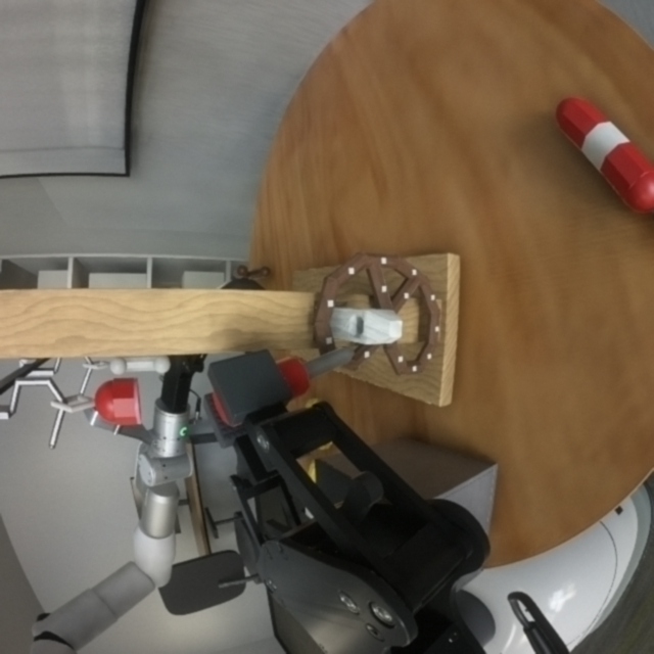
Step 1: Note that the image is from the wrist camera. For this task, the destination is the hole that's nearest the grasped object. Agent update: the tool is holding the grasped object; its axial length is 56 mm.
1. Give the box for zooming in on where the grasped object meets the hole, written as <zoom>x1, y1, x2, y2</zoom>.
<zoom>250, 280, 380, 410</zoom>
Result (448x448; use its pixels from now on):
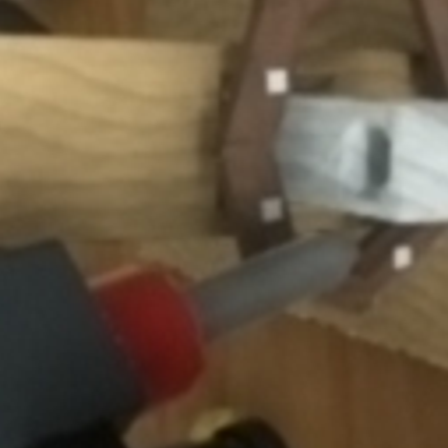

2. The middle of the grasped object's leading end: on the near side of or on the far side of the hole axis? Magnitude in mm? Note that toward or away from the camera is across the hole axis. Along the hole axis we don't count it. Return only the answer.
Far side, 0.7 mm

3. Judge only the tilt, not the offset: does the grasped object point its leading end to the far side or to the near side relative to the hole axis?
Far side

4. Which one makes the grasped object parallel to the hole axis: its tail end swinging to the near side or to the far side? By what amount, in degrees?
Far side, 9°
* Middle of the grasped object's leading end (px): (352, 248)
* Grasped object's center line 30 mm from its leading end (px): (138, 339)
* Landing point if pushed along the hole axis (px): (365, 247)
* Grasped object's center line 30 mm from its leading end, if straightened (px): (104, 263)
